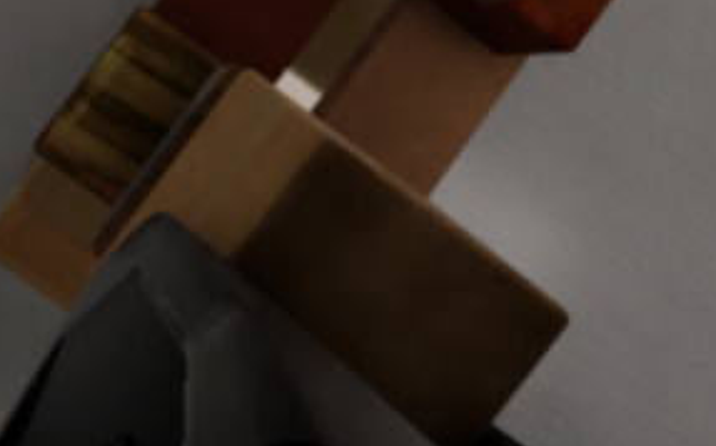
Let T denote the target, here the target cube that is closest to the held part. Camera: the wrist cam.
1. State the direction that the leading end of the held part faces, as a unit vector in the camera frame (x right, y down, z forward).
[-0.23, -0.21, 0.95]
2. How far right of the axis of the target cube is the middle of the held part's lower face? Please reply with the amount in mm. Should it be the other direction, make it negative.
0.6
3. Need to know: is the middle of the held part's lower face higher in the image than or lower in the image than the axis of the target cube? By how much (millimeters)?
Lower, 0.2 mm
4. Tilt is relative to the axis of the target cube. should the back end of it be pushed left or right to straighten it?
left
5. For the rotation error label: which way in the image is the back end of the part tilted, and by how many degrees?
Right, 6°
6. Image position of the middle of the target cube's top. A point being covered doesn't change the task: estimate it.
(255, 224)
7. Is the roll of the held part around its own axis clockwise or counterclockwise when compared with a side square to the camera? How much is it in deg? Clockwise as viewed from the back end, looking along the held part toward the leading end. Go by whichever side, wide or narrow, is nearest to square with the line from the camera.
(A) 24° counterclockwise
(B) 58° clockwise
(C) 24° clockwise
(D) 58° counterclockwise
A
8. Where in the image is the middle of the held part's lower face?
(266, 235)
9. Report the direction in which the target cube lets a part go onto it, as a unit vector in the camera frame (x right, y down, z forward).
[-0.13, -0.01, 0.99]
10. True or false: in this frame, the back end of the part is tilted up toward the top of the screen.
False
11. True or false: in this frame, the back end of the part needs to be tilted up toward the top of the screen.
True
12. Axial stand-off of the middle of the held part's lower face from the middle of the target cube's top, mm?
Unclear from nearly end-on: roughly 0 to 10 mm. A look from the side would help.
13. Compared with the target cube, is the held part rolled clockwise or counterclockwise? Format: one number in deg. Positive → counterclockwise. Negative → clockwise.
1
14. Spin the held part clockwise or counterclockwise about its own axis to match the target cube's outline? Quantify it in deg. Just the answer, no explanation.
Clockwise, 1°
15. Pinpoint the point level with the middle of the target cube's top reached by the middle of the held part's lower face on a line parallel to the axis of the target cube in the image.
(259, 225)
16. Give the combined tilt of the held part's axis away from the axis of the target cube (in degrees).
13°
